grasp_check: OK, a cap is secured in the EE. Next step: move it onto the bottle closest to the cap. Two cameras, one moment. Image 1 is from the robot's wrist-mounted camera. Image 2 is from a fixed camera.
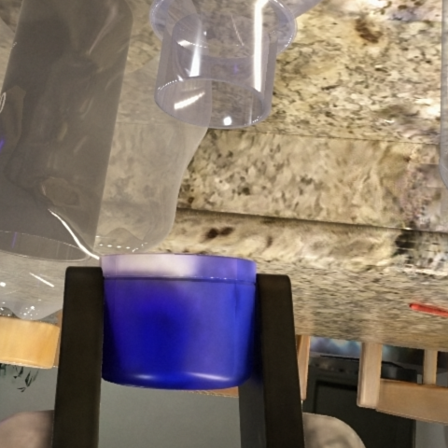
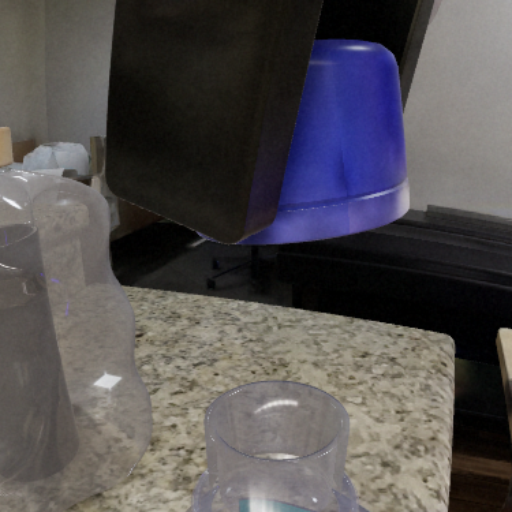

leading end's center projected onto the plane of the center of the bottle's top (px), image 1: (199, 99)
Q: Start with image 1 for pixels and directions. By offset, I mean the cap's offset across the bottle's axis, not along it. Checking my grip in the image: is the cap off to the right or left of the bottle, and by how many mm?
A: Left, 3 mm
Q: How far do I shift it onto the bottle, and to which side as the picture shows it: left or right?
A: 3 mm to the right
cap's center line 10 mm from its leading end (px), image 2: (293, 144)
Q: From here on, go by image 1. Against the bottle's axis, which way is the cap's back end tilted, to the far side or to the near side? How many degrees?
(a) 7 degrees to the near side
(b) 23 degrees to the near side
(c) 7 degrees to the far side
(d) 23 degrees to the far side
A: c
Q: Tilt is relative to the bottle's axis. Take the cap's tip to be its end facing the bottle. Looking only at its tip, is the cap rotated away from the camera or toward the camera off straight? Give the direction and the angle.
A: Toward the camera, 7°
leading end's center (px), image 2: (301, 211)
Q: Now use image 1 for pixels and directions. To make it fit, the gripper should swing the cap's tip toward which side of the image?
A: Right
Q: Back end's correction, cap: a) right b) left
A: b
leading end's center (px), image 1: (177, 259)
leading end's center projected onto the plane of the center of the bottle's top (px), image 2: (292, 412)
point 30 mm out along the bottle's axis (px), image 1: (194, 239)
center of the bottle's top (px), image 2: (276, 418)
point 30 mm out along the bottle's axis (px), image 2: (281, 247)
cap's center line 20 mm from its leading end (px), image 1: (173, 364)
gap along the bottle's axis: 35 mm
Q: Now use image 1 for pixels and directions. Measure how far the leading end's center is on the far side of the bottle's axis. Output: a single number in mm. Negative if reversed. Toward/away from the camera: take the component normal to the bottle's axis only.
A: -2
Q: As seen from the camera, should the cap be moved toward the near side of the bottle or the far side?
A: far
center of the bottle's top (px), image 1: (212, 104)
